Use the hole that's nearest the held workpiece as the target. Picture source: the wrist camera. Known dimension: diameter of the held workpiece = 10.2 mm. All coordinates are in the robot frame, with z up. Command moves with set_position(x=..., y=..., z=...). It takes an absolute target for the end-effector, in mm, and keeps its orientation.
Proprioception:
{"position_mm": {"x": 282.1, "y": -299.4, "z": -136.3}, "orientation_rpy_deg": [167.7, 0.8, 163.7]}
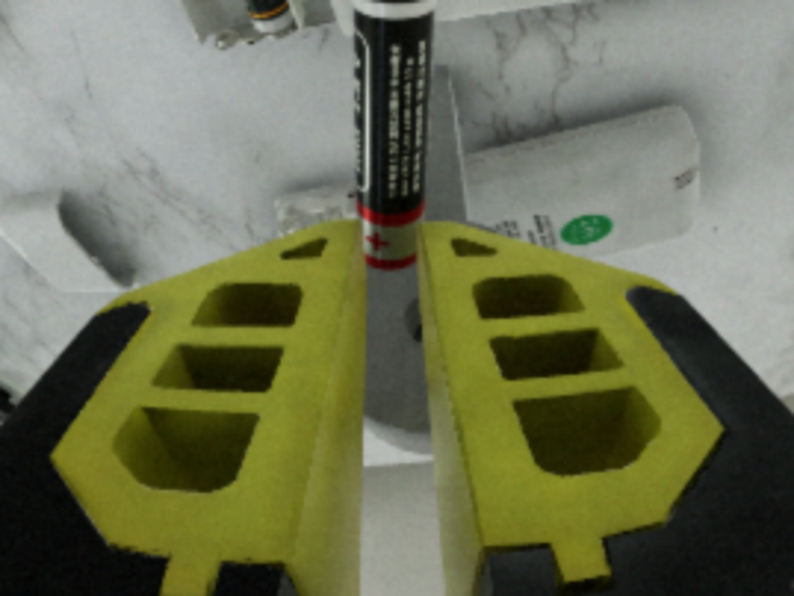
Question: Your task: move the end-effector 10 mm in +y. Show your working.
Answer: Now at {"x": 282.1, "y": -299.4, "z": -136.3}
Move by {"x": 0.0, "y": 10.0, "z": 0.0}
x: 282.1 + 0.0 = 282.1
y: -299.4 + 10.0 = -289.4
z: -136.3 + 0.0 = -136.3
=> set_position(x=282.1, y=-289.4, z=-136.3)
